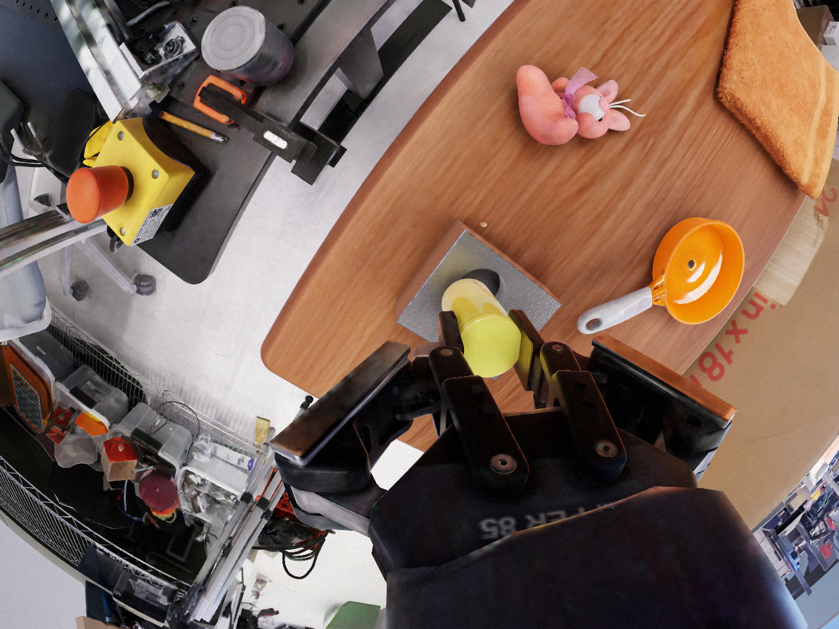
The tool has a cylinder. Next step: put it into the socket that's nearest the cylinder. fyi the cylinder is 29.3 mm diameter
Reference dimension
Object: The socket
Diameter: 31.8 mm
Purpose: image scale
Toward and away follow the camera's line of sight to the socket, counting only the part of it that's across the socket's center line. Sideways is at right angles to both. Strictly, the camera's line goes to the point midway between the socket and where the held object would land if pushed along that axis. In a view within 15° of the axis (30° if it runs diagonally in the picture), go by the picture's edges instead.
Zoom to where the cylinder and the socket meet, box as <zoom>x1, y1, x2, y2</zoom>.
<zoom>400, 230, 580, 410</zoom>
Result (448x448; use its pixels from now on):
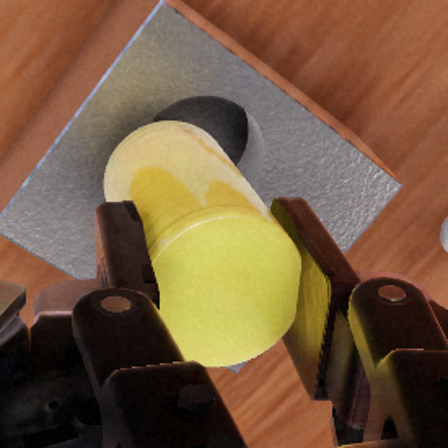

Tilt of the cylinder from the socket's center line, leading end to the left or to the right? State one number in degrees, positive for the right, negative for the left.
-2

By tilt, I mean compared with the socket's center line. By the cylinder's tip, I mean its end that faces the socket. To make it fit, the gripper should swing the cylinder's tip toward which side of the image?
Right

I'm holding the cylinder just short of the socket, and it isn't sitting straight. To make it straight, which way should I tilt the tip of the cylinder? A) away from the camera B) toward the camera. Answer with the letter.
B

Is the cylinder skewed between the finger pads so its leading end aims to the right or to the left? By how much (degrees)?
1 degree left
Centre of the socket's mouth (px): [200, 159]
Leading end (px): [166, 181]
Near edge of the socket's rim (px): [174, 102]
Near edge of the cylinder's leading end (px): [139, 126]
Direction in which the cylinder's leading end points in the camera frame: [-0.04, -0.35, 0.94]

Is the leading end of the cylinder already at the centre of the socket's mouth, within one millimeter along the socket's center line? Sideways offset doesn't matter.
No
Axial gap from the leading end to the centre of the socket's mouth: 8 mm
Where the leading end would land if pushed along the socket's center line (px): [161, 168]
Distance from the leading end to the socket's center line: 10 mm
